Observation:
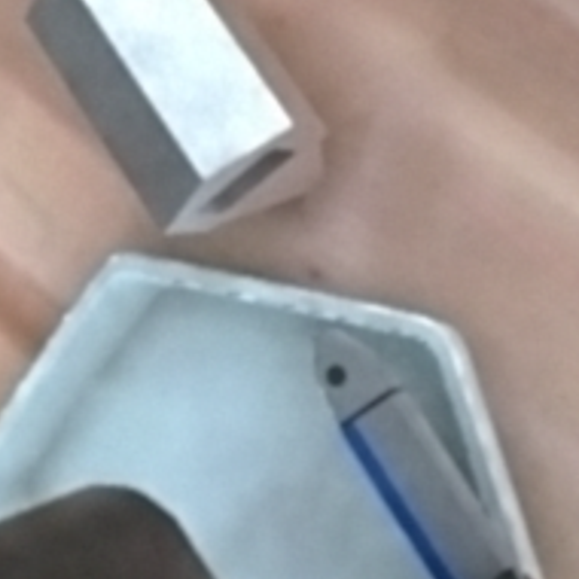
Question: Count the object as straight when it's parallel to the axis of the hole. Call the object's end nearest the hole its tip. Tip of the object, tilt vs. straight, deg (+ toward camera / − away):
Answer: -5°
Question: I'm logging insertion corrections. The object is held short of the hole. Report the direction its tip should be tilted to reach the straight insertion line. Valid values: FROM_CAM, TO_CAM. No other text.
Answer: TO_CAM
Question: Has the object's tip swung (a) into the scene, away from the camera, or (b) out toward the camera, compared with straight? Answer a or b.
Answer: a
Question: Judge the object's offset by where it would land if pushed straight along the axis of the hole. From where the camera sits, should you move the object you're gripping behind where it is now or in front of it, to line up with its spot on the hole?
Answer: In front
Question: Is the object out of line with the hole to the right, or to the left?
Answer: left
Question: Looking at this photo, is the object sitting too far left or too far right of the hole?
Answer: It's sitting too far left.
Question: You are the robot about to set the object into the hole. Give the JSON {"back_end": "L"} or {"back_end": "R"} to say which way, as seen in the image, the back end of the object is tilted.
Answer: {"back_end": "L"}
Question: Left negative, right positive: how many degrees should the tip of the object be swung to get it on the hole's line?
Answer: -3°
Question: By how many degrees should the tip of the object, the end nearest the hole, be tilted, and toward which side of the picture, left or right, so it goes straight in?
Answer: 3° to the left
